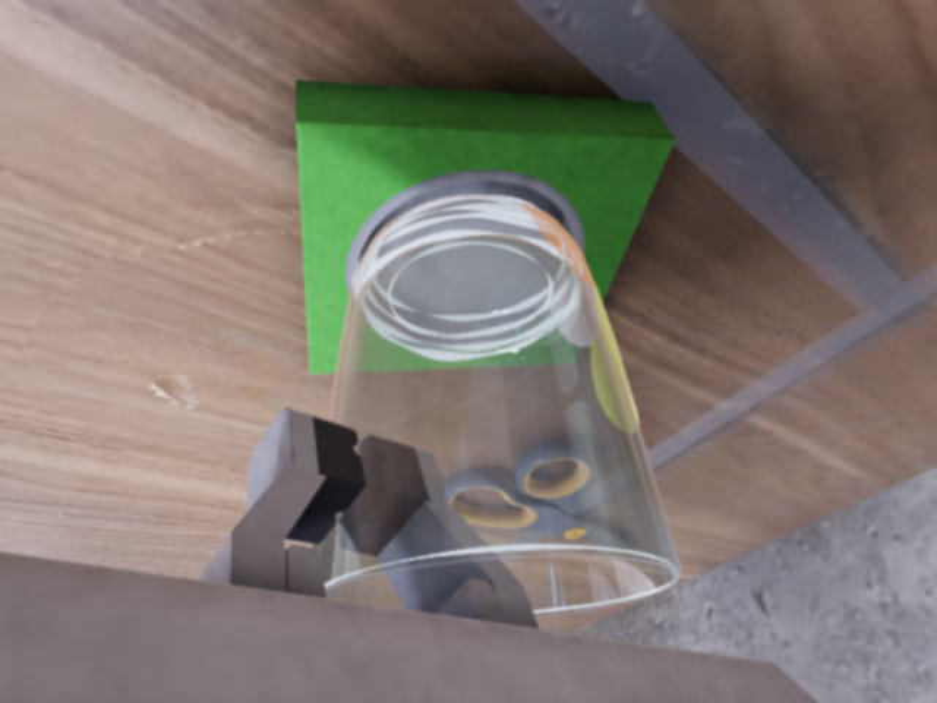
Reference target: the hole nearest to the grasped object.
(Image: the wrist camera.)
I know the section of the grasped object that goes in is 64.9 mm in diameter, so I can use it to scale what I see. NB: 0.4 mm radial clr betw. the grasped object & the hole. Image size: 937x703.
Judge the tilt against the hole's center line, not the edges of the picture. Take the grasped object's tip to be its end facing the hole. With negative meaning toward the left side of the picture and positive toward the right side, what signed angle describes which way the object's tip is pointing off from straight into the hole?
+8°
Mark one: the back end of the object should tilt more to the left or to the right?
right
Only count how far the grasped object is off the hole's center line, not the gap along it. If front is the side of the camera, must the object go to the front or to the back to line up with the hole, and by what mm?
To the back, 10.1 mm.
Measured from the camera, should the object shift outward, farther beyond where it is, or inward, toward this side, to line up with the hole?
Outward
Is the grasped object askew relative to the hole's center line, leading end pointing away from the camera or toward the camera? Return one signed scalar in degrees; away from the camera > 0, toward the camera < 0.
-8
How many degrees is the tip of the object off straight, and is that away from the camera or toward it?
8°, toward the camera
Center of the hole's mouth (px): [467, 271]
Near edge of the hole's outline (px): [445, 183]
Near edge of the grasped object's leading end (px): [450, 191]
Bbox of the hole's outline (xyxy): [357, 179, 574, 341]
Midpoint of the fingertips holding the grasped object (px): [341, 446]
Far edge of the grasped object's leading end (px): [483, 313]
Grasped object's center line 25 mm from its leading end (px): [475, 336]
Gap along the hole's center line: 6.3 mm
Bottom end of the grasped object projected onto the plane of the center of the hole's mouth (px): [465, 245]
